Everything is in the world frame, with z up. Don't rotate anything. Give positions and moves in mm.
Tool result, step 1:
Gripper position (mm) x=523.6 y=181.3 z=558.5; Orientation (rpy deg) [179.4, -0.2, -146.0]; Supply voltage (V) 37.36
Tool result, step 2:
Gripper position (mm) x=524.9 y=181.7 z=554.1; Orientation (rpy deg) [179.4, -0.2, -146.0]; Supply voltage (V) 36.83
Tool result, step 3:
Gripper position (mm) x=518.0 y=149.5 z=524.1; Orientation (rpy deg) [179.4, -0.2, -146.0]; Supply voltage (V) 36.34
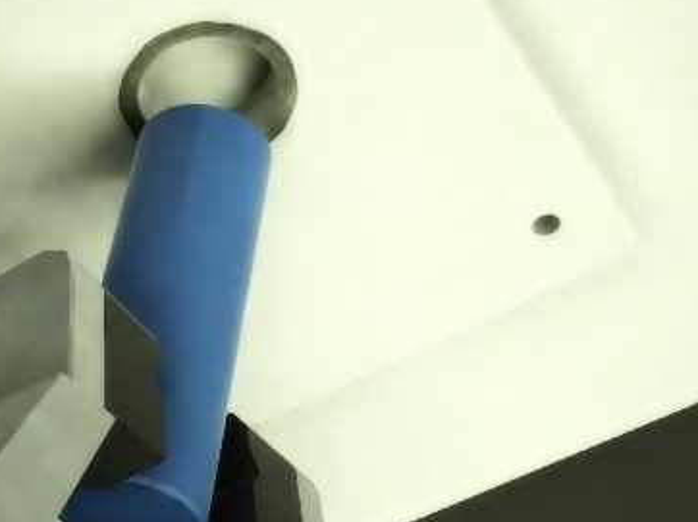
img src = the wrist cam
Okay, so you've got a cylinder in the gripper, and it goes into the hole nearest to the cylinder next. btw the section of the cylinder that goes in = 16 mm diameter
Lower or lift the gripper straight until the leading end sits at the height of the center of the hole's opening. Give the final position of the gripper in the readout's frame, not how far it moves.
x=518.0 y=149.5 z=518.4
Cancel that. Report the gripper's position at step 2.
x=524.9 y=181.7 z=554.1
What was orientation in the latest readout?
[179.4, -0.2, -146.0]
